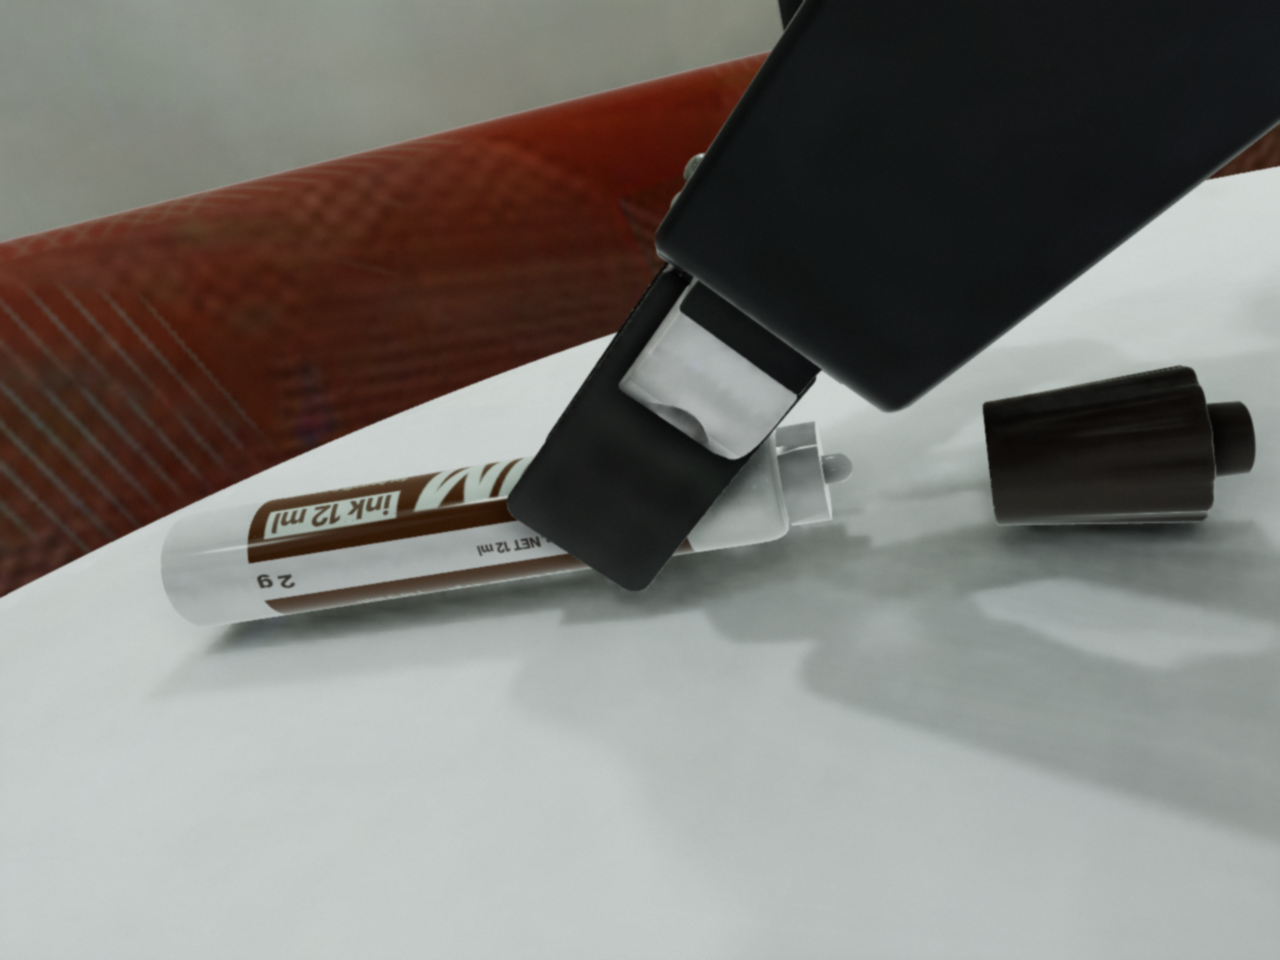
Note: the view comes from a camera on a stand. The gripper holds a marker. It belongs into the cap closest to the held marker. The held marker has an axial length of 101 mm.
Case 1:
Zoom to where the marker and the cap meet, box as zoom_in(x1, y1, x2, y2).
zoom_in(630, 310, 1010, 690)
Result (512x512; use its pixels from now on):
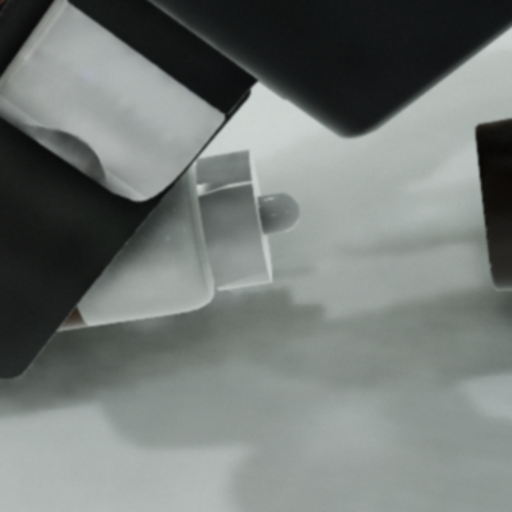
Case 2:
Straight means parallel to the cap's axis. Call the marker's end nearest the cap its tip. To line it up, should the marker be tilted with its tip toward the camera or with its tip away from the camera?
Tilt it 6° with its tip toward the camera.
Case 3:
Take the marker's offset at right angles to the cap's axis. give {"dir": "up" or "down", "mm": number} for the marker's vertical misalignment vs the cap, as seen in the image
{"dir": "up", "mm": 1.8}
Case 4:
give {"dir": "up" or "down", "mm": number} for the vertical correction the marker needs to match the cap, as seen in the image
{"dir": "down", "mm": 1.8}
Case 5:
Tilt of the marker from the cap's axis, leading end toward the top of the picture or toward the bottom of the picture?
up
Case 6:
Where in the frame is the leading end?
(300, 209)
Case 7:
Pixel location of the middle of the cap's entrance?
(483, 207)
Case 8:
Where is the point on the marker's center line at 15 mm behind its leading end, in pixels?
(150, 233)
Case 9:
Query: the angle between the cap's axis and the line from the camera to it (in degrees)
89°
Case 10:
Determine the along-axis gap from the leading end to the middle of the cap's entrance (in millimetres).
16.9 mm
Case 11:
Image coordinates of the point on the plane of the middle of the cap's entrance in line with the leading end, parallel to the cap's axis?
(481, 189)
